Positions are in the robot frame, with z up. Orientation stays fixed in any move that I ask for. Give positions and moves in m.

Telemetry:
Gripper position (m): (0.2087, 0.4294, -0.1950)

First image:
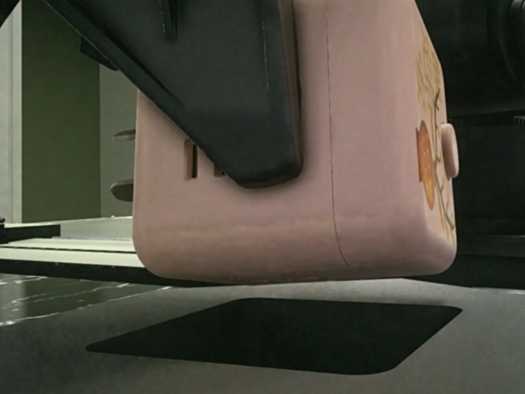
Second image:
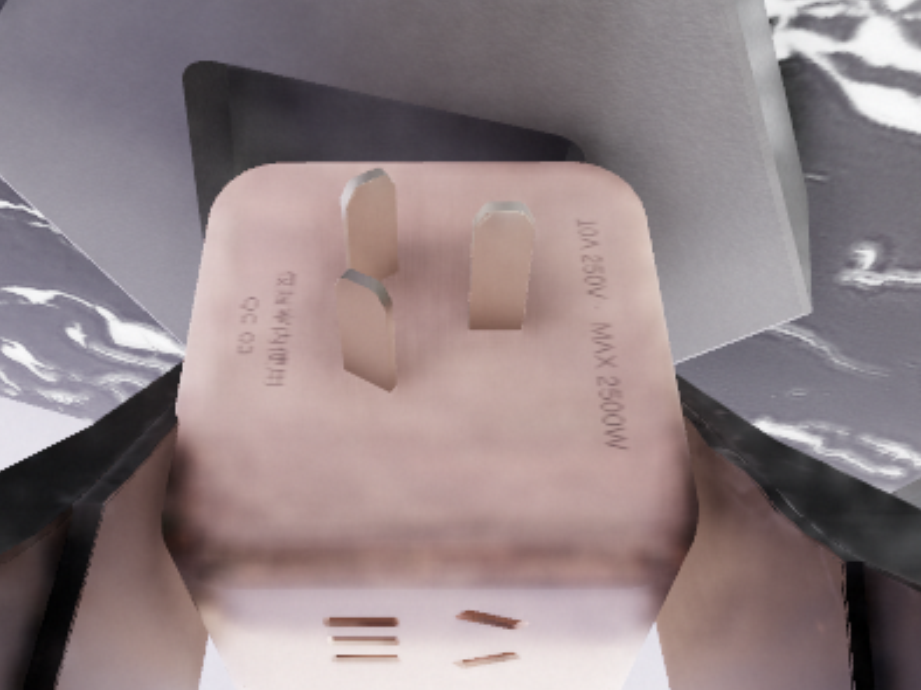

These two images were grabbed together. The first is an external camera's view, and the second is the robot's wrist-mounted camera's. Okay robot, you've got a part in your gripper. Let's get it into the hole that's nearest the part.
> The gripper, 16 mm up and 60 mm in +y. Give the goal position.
(0.2087, 0.4894, -0.1790)
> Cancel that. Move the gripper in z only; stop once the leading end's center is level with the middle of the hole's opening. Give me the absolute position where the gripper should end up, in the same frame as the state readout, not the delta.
(0.2087, 0.4294, -0.2036)
